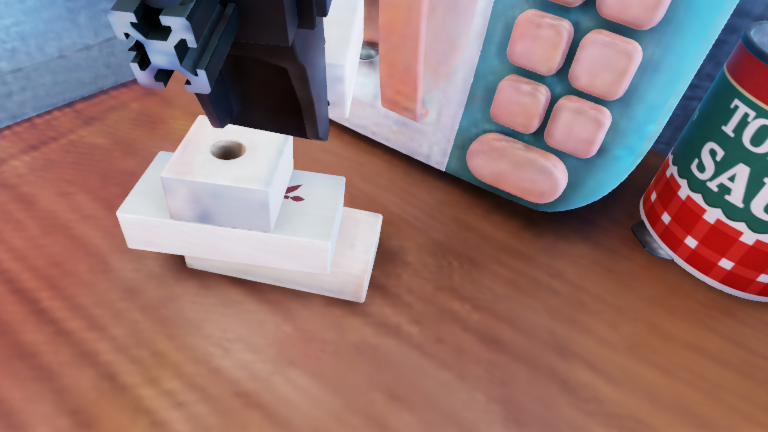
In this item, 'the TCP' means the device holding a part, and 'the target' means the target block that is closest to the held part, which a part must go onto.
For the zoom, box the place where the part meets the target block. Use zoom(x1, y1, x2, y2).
zoom(60, 0, 460, 400)
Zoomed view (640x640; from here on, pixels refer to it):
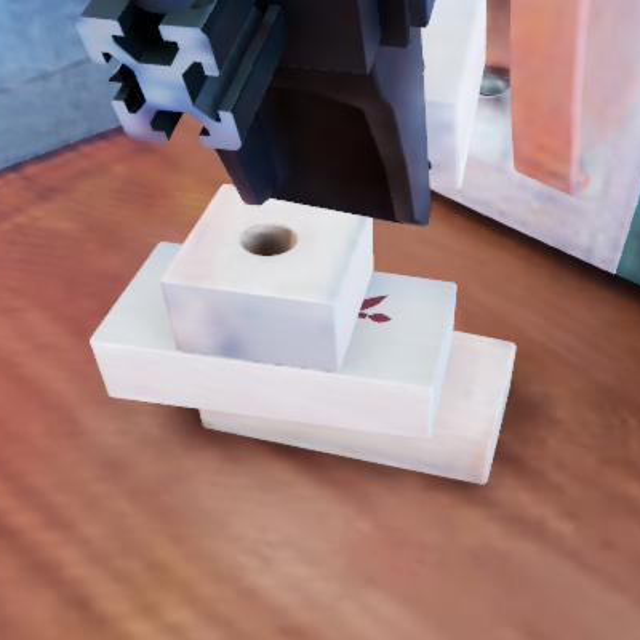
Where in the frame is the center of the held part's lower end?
(379, 111)
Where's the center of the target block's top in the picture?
(274, 238)
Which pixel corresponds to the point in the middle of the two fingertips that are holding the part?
(383, 110)
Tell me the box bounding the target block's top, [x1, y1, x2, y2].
[156, 182, 373, 304]
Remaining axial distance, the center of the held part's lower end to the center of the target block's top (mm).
27 mm
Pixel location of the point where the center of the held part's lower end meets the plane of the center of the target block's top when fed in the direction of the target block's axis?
(379, 253)
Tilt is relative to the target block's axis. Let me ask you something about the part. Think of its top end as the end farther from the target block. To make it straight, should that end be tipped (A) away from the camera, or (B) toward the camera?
A
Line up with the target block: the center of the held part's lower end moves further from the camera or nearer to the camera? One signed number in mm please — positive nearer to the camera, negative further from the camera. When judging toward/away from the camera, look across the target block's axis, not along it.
-5
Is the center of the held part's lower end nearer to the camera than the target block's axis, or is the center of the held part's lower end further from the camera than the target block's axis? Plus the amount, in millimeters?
Nearer, 5 mm
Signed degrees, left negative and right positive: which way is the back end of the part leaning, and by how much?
-7°
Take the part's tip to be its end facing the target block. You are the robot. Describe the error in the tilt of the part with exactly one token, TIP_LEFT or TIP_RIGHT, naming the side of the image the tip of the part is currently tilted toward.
TIP_RIGHT
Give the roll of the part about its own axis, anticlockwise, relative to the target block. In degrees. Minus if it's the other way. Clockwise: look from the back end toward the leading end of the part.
-1
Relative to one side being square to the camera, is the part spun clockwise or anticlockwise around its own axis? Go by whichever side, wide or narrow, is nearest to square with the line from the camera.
Clockwise
